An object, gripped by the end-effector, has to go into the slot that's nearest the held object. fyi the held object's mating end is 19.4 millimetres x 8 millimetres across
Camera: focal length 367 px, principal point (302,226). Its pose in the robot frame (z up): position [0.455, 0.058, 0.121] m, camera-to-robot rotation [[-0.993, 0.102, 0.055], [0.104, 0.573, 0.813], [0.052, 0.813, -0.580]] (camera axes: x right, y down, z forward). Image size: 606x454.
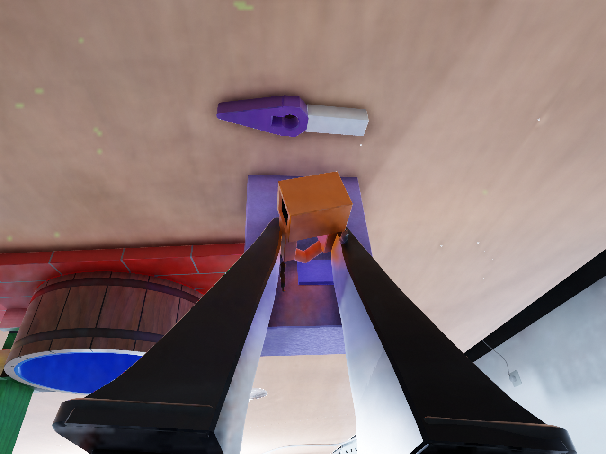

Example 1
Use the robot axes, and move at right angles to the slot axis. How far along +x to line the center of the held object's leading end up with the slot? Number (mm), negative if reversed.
-8.7

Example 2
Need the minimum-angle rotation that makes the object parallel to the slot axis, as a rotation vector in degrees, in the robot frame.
[0, 0, 0]

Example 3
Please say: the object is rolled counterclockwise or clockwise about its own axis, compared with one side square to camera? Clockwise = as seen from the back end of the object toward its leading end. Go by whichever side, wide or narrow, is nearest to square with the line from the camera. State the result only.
Counterclockwise

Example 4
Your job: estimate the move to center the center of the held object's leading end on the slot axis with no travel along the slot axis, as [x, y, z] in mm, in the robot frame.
[-8.7, 1.7, 3.0]

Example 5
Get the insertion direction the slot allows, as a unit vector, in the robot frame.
[0.19, 0.98, 0.00]

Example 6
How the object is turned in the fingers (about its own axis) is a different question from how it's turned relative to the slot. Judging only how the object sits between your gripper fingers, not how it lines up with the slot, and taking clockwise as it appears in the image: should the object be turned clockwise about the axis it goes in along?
Yes

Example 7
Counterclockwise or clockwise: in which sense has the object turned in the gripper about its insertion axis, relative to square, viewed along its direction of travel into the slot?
Counterclockwise

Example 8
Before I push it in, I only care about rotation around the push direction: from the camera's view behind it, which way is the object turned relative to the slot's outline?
Counterclockwise

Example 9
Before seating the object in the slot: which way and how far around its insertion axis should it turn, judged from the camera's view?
clockwise 14°
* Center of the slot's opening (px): (326,271)
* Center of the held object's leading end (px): (304,259)
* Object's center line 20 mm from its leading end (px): (308,230)
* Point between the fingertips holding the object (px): (309,232)
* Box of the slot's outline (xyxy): [296, 259, 356, 285]
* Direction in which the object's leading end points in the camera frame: [-0.08, 0.58, 0.81]
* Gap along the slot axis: 4.3 mm
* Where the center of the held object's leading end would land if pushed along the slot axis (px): (303,265)
